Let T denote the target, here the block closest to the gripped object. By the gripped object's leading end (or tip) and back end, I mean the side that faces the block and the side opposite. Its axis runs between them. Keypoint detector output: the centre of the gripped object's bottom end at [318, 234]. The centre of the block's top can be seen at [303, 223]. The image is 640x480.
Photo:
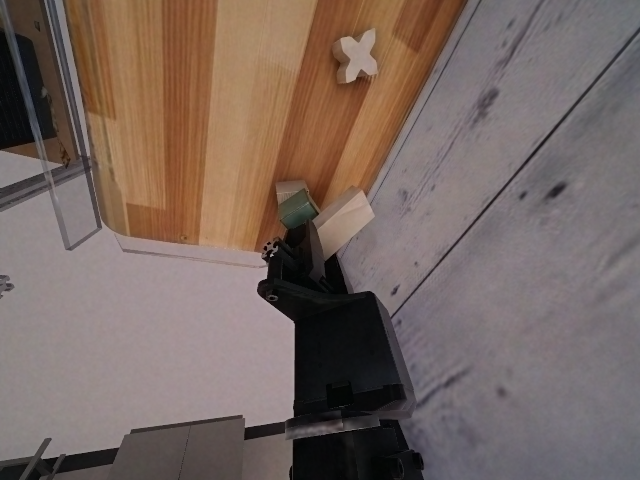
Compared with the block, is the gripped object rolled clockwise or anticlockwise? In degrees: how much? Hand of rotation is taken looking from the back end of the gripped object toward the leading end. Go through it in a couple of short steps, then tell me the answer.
Across its leading end, its midline runs from [277, 271] to [358, 198]
Matched to the block, that would run from [276, 270] to [359, 198]
So it's rolled about 1° anticlockwise
So: Anticlockwise, 1 degree

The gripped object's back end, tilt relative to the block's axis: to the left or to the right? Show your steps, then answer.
Leading end at [318, 234]
10 mm back along its center line: [324, 240]
If it were straight, that would be at [321, 241]
The difference has a component of 3.5 px to the right
At about 1.28 px/mm, that's 3.5 / 1.28 = 2.7 mm
Its back end leans asin(2.7 / 10) = 16° that way, so its leading end points to the left
So: Right

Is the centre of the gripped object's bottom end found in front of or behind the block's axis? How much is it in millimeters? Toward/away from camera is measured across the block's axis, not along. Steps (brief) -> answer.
Leading end at [318, 234], block at [303, 223]
Gap along the axis ≈ 12.6 mm
Pushed straight on, it lands at [315, 226]
Its miss has a component of 6.8 px away from the viewer
Scale that way ≈ 0.99 px/mm
Offset = 6.8 / 0.99 = 6.9 mm
So: Behind, 6.9 mm
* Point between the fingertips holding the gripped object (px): [314, 242]
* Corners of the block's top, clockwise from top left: [278, 220], [309, 200], [327, 225], [298, 243]
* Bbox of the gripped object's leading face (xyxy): [265, 184, 365, 279]
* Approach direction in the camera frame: [-0.21, -0.58, 0.79]
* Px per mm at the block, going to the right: 1.2
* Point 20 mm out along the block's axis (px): [307, 236]
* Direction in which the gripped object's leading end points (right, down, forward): [-0.45, -0.46, 0.76]
